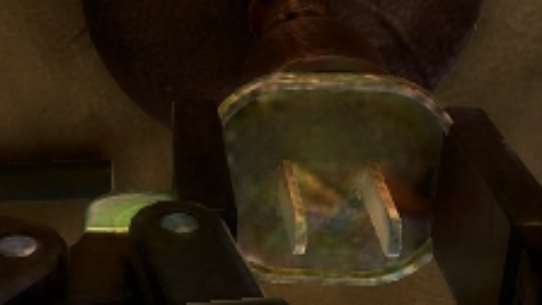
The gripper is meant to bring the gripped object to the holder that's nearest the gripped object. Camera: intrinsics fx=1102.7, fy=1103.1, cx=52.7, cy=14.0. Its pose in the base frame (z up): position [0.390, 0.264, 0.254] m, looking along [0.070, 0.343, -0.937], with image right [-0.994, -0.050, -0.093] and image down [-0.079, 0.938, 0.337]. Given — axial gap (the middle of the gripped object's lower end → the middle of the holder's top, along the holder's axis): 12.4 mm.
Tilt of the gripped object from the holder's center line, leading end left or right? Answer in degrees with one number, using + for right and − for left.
-1
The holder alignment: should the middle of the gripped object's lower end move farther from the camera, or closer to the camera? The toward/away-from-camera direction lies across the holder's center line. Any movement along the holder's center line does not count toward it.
farther
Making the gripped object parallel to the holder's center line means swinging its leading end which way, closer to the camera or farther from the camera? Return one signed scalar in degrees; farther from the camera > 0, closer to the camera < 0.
+1
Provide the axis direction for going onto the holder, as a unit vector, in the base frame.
[0.00, 0.00, -1.00]
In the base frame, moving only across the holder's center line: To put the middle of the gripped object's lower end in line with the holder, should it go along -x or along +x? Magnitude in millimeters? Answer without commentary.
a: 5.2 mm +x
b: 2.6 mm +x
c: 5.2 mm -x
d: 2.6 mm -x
d
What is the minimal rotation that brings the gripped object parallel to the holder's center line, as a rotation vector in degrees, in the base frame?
[0, 1, 0]
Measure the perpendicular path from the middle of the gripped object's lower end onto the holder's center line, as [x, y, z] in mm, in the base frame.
[-2.6, 0.6, 0.0]
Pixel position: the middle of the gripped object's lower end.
(325, 175)
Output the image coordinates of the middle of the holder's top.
(330, 143)
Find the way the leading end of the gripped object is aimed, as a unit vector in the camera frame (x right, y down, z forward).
[0.07, -0.34, 0.94]
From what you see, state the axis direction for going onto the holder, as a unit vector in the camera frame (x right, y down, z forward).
[0.09, -0.34, 0.94]
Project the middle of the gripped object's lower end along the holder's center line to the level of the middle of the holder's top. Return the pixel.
(315, 139)
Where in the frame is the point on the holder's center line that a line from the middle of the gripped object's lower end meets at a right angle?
(342, 180)
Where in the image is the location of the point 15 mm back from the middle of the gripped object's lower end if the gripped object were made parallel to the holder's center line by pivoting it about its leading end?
(340, 227)
